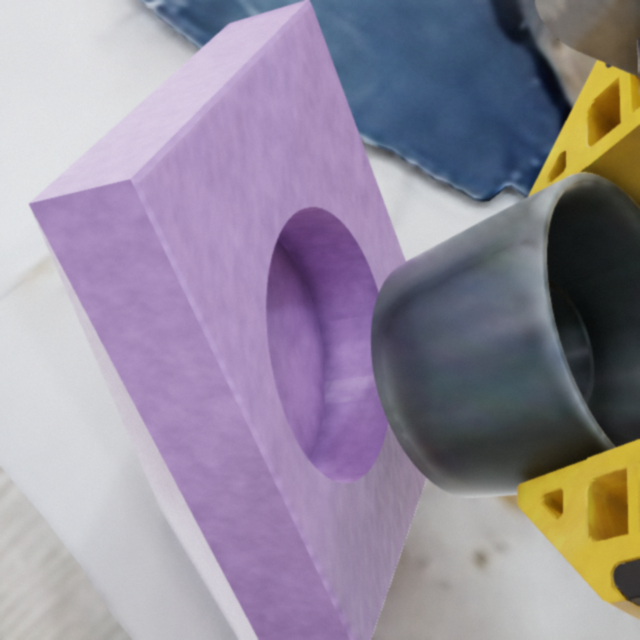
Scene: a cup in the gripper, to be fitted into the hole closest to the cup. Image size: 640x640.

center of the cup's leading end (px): (445, 377)
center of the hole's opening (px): (335, 343)
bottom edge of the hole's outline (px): (354, 481)
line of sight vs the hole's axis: 65 deg
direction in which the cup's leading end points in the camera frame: [-0.72, 0.26, 0.64]
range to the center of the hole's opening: 23.2 cm
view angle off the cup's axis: 56 deg
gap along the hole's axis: 18.9 mm
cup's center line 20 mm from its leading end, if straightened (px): (537, 365)
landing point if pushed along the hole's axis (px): (364, 387)
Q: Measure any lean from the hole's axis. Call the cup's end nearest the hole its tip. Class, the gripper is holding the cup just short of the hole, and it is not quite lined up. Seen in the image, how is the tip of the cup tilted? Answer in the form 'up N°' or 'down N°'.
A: down 8°
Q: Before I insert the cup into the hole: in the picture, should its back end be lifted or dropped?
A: Dropped
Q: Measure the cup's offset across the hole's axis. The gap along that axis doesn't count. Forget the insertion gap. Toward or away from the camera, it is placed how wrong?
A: Too far away from the camera
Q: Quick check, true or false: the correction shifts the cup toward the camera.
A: True
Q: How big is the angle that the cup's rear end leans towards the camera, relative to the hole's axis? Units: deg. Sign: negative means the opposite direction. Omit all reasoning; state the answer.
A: 15
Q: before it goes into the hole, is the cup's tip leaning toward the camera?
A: no
